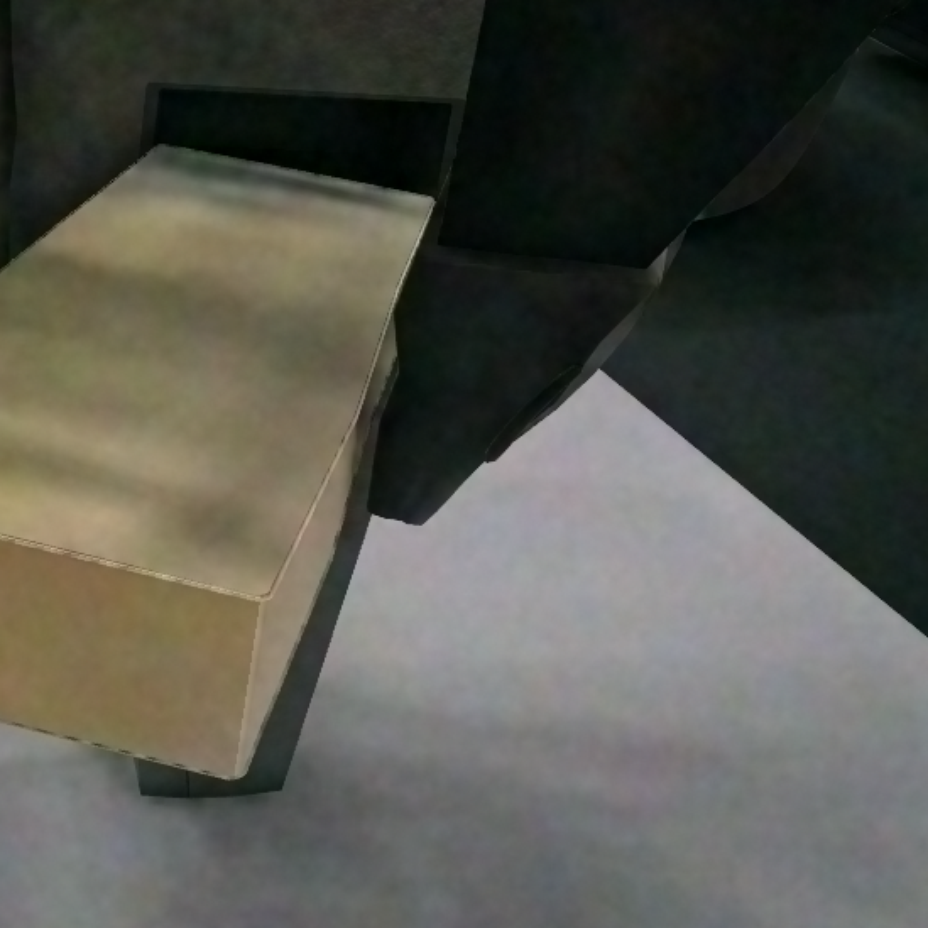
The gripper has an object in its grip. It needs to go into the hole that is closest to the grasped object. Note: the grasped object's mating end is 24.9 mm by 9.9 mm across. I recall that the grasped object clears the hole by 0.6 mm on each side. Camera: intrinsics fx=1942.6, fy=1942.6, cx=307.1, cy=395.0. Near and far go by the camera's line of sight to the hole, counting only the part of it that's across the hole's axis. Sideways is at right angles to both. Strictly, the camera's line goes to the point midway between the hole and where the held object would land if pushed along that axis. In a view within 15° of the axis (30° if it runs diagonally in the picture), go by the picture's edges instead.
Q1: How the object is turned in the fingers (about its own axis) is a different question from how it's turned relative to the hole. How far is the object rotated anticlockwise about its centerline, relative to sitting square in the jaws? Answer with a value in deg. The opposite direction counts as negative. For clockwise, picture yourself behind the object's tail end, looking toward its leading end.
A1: -0.3
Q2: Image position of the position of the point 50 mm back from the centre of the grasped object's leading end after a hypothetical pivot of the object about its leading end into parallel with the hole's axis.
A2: (436, 550)
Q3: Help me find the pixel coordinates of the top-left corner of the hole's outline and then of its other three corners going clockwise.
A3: (158, 88), (452, 103), (432, 219), (146, 208)
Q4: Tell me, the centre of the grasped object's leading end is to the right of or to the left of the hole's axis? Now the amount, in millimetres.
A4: Left, 3.6 mm
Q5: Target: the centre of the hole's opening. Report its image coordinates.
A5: (299, 156)
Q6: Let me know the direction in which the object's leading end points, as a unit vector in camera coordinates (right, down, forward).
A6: [0.18, -0.33, 0.93]
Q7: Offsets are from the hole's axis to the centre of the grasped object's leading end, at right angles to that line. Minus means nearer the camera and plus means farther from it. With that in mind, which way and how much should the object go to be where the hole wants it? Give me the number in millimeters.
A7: -2.9 mm
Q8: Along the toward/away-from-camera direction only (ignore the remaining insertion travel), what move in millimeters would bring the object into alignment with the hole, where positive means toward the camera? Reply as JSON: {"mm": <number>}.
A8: {"mm": 2.9}
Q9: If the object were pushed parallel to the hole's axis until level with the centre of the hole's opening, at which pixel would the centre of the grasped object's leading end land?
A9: (276, 200)
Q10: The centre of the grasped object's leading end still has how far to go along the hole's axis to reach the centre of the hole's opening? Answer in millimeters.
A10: 5.1 mm
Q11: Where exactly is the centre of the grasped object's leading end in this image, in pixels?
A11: (287, 224)
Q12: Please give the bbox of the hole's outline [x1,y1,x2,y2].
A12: [146, 88, 452, 219]
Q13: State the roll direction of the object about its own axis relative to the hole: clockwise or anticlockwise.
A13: Clockwise
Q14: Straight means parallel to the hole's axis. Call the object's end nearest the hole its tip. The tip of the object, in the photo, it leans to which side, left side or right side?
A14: right
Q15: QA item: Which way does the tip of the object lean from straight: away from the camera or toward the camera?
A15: The tip leans 18.8° away from the camera.
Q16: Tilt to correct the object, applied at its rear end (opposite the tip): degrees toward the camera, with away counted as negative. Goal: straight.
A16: -18.8°
